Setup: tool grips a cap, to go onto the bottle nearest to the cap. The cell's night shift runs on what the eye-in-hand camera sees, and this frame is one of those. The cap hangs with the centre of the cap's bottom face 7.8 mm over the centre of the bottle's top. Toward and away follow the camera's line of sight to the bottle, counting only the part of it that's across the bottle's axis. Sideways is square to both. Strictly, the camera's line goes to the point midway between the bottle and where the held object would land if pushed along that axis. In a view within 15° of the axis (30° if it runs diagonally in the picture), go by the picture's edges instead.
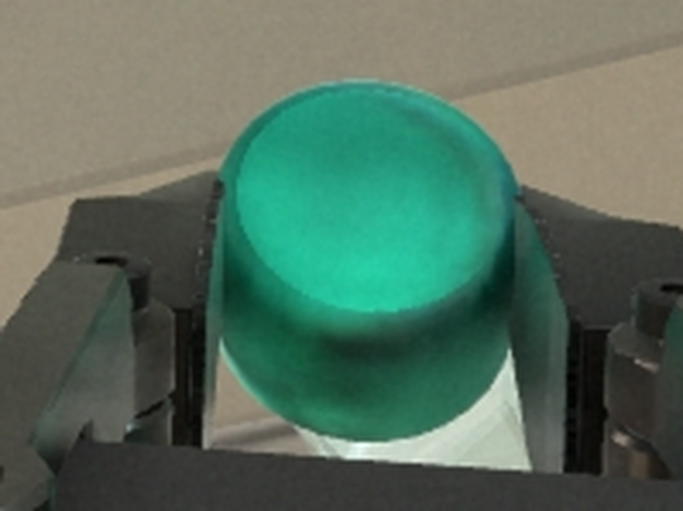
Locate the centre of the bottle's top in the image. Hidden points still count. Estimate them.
[405, 371]
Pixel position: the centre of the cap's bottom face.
[361, 304]
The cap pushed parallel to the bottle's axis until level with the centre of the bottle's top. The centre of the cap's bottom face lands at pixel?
[386, 348]
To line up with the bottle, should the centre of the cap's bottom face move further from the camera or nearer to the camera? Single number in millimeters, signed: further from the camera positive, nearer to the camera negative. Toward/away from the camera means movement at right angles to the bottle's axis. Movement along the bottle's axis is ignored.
-4
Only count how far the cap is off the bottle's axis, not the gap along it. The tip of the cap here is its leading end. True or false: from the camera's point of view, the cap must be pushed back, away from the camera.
False
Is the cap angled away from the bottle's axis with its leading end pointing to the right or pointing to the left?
left
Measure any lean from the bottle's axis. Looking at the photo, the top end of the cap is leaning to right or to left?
right
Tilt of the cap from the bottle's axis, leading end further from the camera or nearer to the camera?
further
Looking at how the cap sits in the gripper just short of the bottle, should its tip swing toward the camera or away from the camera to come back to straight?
Its tip should swing 11° toward the camera.
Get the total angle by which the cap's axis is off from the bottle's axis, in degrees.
22°
